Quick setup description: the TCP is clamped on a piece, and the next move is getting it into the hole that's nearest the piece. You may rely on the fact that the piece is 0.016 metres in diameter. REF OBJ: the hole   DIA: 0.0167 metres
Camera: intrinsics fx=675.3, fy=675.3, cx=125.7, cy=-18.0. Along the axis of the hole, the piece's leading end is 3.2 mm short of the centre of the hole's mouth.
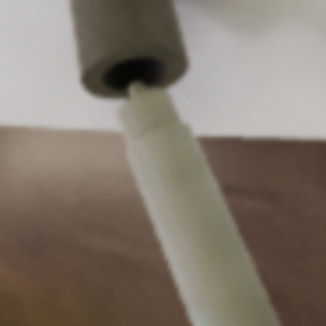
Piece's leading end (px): (134, 82)
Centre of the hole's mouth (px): (135, 74)
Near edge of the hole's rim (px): (132, 58)
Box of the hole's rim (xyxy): [102, 57, 168, 90]
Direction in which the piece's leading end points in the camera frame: [-0.34, -0.75, 0.57]
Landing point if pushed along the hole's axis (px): (132, 71)

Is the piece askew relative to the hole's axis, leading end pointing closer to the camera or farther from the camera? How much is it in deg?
1° farther

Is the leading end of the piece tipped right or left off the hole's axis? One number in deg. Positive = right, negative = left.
-11

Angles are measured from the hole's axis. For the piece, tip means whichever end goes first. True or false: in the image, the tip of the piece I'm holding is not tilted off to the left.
False
